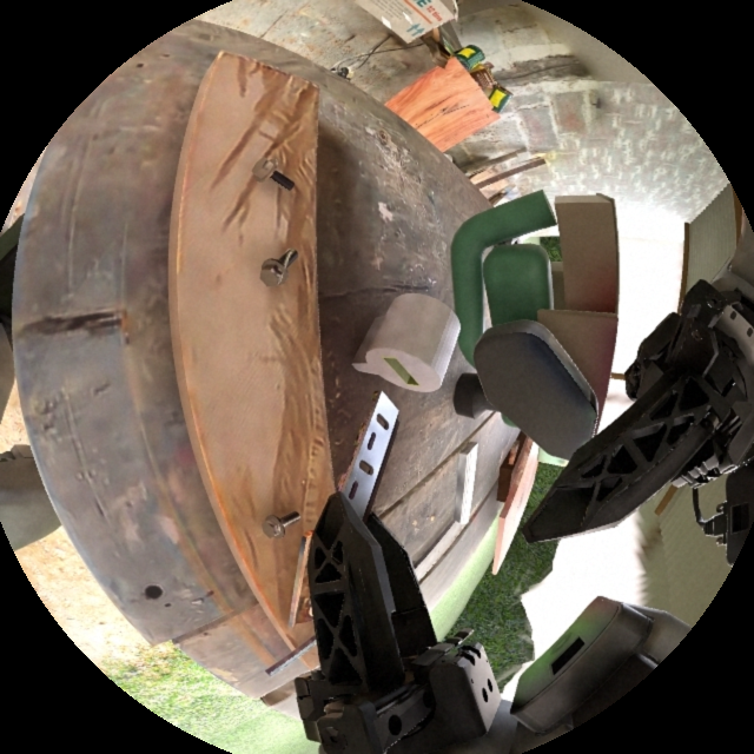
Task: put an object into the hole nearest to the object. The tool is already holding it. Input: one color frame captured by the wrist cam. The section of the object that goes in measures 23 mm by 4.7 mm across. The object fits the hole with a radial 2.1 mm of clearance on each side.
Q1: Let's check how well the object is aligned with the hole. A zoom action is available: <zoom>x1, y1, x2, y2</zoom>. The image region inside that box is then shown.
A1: <zoom>290, 280, 500, 490</zoom>
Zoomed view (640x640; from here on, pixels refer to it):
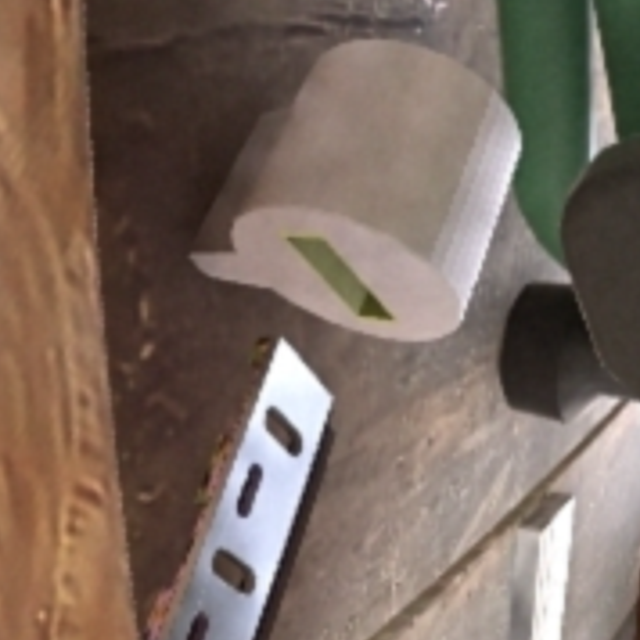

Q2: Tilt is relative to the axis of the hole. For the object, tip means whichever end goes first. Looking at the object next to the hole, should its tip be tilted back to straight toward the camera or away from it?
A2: Its tip should be tilted back toward the camera.

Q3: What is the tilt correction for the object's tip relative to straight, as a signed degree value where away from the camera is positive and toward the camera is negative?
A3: -12°

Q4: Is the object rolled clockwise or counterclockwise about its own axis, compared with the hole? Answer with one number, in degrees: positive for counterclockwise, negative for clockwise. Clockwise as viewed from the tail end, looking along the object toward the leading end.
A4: 0

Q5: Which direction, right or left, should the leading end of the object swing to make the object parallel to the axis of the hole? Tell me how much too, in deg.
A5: right, 4°

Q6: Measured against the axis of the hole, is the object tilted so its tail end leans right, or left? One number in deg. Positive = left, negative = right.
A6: -4
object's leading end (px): (303, 375)
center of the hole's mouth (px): (342, 280)
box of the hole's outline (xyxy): [285, 236, 395, 320]
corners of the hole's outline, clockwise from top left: (285, 236), (325, 238), (395, 320), (357, 315)
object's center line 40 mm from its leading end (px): (227, 588)
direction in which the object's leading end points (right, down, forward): [0.31, -0.78, 0.54]

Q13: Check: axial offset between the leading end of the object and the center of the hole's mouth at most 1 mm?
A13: no
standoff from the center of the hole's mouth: 1.96 cm
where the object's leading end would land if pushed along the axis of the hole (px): (344, 280)
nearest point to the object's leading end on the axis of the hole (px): (301, 375)
